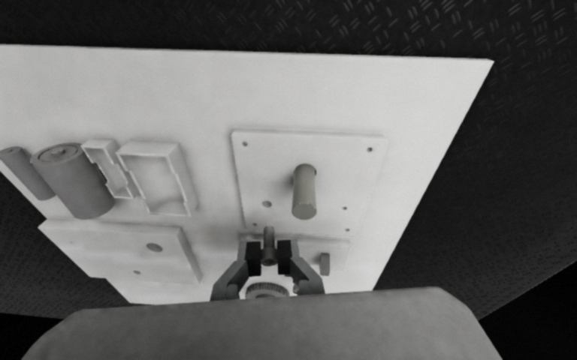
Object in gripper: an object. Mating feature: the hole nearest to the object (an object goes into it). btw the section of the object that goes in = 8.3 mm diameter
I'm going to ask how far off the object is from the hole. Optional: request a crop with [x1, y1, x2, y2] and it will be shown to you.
[220, 170, 320, 270]
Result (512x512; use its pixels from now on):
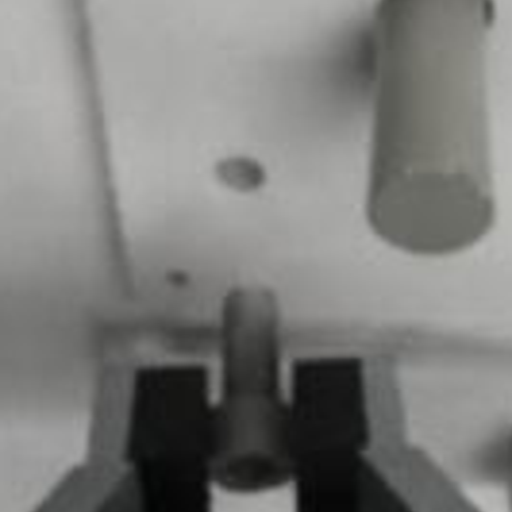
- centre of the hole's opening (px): (239, 174)
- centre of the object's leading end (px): (250, 300)
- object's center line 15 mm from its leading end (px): (251, 385)
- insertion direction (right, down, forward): [0.06, -0.62, 0.78]
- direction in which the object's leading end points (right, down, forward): [-0.07, -0.66, 0.75]
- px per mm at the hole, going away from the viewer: 4.0
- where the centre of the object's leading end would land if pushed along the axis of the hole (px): (272, 169)
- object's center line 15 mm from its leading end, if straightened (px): (237, 383)

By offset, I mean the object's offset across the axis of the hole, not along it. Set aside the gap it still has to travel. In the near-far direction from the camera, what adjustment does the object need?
Move it farther from the camera.

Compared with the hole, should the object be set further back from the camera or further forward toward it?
Further back

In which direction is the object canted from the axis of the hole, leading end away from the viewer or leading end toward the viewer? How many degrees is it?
toward, 1 deg

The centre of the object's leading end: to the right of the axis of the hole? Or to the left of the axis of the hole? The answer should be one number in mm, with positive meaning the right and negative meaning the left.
5

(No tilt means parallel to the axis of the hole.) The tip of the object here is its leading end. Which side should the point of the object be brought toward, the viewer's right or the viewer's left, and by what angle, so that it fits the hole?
The viewer's right, 8°

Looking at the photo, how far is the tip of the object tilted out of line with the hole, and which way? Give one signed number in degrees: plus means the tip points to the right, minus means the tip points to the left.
-8°
